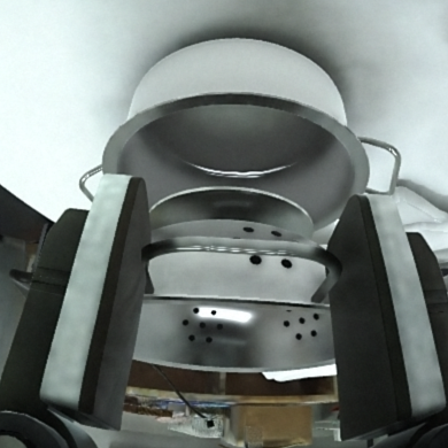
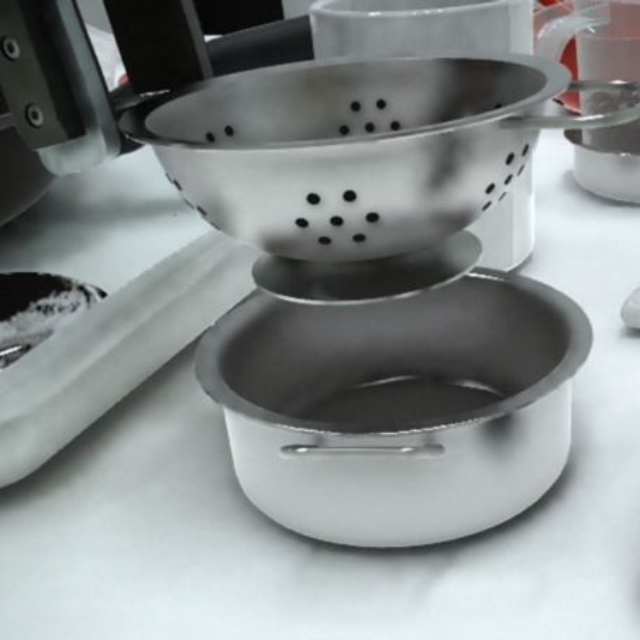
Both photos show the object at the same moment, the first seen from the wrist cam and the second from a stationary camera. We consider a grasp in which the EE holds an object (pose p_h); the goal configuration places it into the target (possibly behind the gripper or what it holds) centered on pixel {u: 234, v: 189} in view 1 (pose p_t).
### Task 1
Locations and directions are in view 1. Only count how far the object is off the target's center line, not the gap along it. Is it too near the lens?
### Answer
Yes
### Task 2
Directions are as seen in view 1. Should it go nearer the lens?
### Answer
No
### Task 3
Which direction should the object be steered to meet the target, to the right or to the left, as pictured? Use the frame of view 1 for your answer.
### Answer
It should be steered to the right.
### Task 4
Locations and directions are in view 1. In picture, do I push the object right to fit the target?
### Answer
Yes
